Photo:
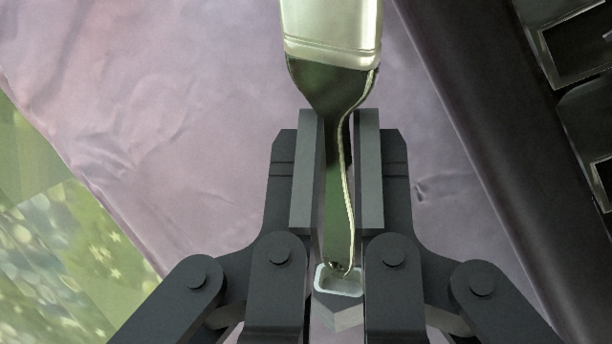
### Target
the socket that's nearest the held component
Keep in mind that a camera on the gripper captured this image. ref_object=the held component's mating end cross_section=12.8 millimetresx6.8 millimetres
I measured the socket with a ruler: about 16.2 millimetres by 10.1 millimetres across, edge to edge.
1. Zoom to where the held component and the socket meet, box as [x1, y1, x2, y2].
[290, 180, 410, 300]
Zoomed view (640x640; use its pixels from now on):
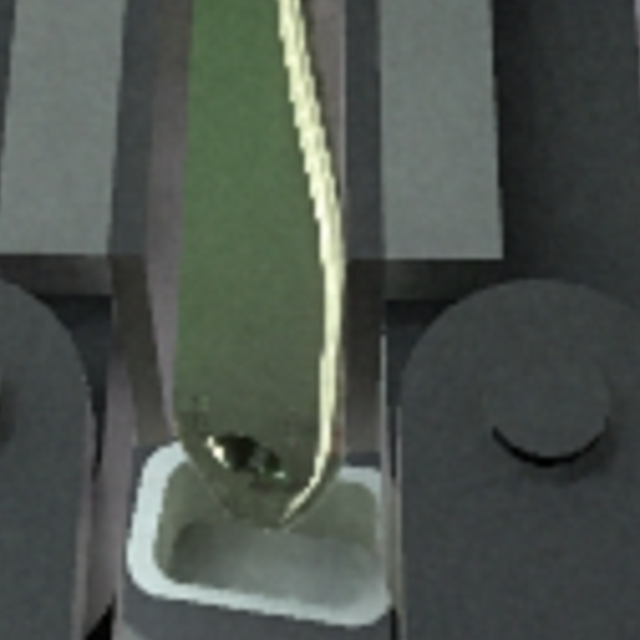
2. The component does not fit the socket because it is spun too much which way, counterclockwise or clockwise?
clockwise
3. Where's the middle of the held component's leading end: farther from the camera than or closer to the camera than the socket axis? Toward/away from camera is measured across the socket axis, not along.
farther
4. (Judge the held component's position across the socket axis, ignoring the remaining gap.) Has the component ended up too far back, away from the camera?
Yes
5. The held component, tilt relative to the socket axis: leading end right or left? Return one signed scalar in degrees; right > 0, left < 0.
0.1
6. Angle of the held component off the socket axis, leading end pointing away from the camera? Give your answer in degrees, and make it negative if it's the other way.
-4.7
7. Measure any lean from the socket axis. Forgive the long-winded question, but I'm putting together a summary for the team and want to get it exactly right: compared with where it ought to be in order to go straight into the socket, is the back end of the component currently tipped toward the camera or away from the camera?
Away
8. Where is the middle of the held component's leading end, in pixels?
[267, 493]
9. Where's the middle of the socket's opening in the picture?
[266, 531]
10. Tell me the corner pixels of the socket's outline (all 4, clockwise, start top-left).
[171, 453], [383, 485], [365, 612], [147, 578]
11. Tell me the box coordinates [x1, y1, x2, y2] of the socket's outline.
[147, 453, 383, 612]
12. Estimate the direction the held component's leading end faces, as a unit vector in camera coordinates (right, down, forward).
[0.07, 0.64, 0.77]
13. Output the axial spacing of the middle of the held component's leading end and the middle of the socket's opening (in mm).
2.5 mm
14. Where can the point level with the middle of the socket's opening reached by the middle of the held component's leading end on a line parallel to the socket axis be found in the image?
[268, 507]
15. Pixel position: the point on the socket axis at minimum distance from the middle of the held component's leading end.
[265, 518]
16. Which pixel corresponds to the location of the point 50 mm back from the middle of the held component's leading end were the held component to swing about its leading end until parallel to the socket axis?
[254, 142]
